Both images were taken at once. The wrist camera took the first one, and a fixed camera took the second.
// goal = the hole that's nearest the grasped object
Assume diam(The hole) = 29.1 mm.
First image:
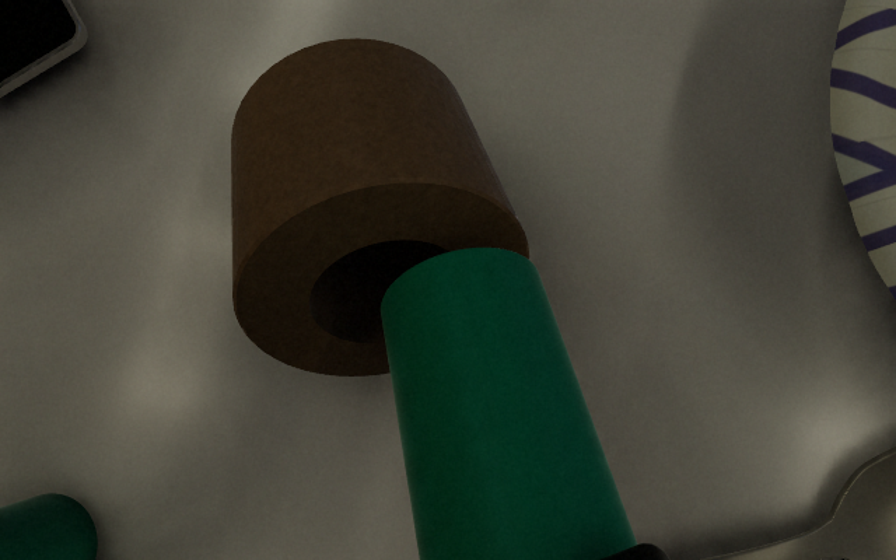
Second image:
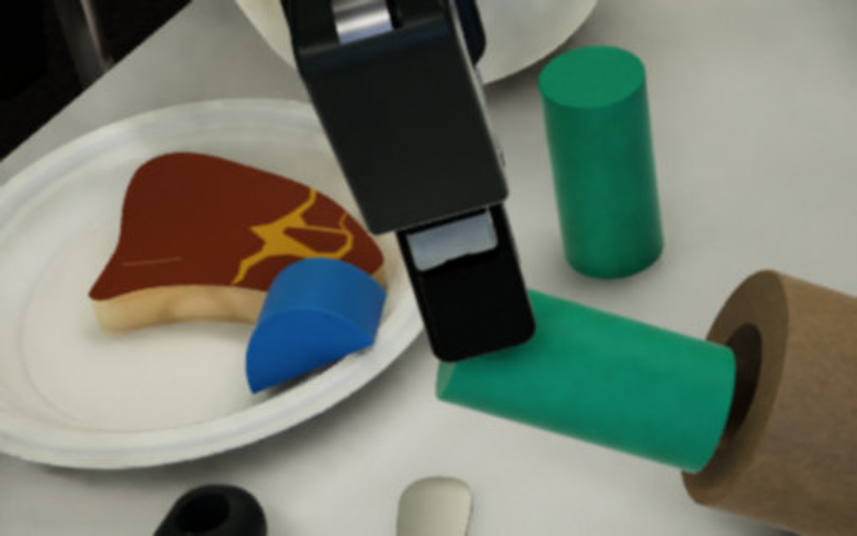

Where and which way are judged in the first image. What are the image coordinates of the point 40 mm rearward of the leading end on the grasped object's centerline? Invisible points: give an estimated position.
(523,540)
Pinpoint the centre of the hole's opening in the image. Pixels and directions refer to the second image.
(731,385)
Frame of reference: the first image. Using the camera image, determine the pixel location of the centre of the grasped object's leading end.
(460,297)
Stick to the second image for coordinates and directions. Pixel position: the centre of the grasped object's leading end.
(711,410)
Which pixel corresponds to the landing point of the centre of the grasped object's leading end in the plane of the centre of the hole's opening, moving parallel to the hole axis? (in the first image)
(451,269)
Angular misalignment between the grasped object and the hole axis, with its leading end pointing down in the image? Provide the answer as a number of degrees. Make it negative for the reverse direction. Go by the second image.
-0.8
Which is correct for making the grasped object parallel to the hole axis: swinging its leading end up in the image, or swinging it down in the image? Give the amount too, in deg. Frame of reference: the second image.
down, 0.8°
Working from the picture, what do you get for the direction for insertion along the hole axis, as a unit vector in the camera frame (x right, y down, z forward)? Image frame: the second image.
[0.93, 0.29, 0.22]
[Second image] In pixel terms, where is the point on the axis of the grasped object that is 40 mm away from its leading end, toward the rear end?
(536,359)
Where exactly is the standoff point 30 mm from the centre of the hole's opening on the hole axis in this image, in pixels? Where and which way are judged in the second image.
(607,347)
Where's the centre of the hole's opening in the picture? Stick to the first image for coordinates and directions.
(390,296)
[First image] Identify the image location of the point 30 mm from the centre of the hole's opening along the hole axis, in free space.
(425,447)
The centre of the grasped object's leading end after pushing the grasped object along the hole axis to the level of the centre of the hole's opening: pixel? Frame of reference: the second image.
(740,419)
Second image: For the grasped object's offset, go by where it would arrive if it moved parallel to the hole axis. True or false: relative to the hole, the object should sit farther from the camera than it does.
True
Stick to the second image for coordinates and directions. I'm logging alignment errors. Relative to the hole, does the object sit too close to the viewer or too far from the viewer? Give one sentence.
It sits too close to the viewer.
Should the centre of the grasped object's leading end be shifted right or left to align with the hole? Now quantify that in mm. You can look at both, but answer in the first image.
left, 12 mm
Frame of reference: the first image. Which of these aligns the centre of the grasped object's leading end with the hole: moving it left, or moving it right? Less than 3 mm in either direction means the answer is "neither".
left
